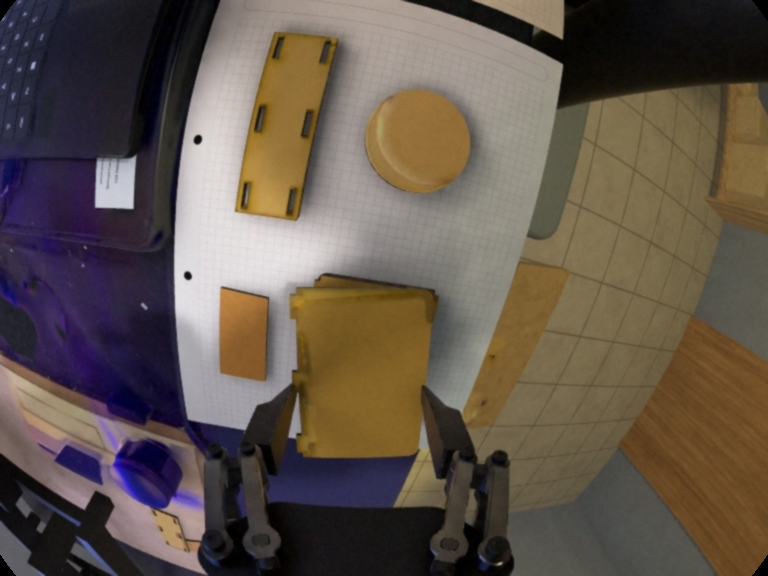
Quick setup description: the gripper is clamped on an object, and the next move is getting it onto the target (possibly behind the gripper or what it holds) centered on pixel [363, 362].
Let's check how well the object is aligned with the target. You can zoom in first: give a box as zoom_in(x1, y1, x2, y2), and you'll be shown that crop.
zoom_in(190, 210, 520, 540)
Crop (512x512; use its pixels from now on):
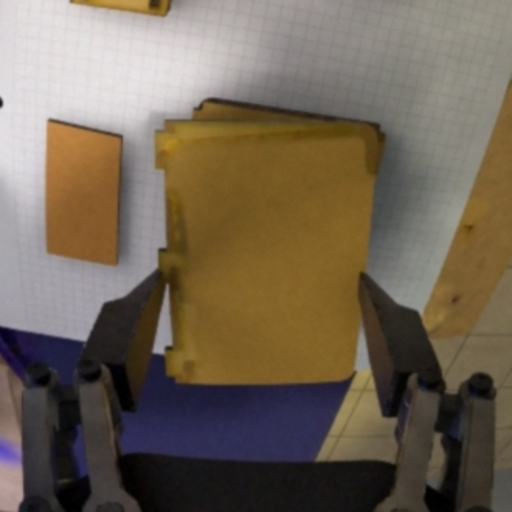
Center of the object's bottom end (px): [262, 265]
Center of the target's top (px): [268, 237]
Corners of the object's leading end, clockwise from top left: [156, 115], [376, 122], [351, 377], [168, 377]
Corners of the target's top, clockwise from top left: [193, 98], [390, 131], [327, 336], [168, 320]
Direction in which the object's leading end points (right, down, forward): [-0.10, -0.16, 0.98]
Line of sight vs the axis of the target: 33 deg
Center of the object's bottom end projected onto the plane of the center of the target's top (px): [260, 230]
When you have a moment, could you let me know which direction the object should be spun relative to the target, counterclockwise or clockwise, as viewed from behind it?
Clockwise
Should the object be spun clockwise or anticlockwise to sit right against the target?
clockwise
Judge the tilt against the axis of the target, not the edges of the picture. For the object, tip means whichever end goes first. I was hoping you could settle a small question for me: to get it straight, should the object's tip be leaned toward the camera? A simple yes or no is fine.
Yes
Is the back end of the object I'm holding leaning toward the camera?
Yes.
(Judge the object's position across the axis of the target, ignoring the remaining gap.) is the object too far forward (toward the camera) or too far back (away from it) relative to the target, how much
too far forward, 3.3 mm
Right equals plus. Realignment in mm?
3.2 mm
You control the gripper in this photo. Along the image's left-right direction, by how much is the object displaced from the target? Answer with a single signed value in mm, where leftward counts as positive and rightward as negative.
+3.2 mm
